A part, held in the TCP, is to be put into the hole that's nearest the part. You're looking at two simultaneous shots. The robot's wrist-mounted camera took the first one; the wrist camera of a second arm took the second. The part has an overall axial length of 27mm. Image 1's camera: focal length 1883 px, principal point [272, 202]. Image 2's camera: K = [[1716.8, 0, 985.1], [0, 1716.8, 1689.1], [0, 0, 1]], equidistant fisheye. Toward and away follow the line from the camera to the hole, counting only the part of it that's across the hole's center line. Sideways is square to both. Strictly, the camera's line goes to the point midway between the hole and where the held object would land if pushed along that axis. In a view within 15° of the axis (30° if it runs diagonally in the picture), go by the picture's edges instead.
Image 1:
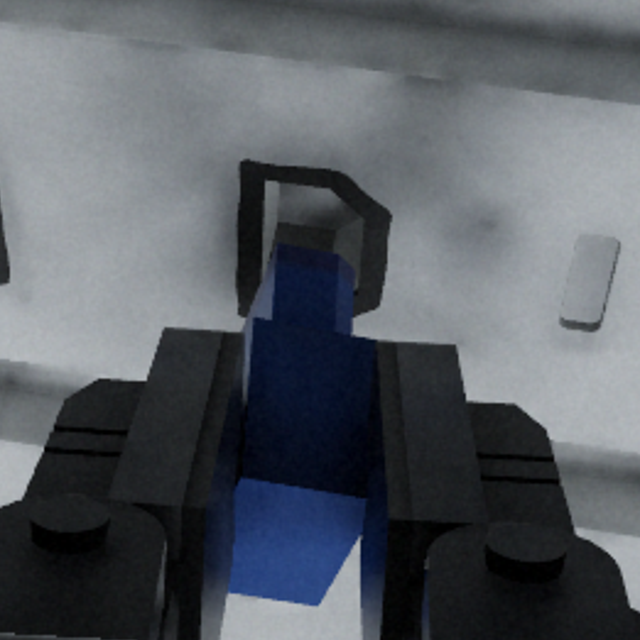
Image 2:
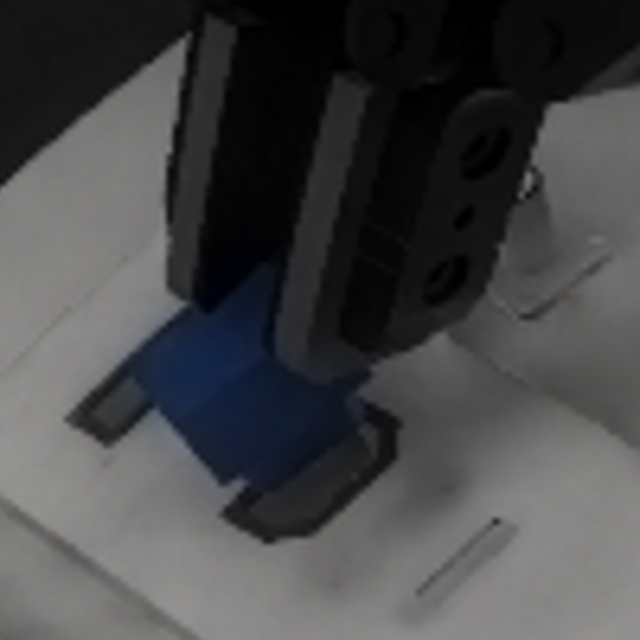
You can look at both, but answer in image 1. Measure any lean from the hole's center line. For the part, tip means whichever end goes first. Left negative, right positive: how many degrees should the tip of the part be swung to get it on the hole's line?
6°

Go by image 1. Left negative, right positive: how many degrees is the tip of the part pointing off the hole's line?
-6°

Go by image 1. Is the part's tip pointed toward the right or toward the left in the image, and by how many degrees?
Toward the left, 6°

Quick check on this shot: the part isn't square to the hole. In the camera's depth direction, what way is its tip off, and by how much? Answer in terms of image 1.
Toward the camera, 5°
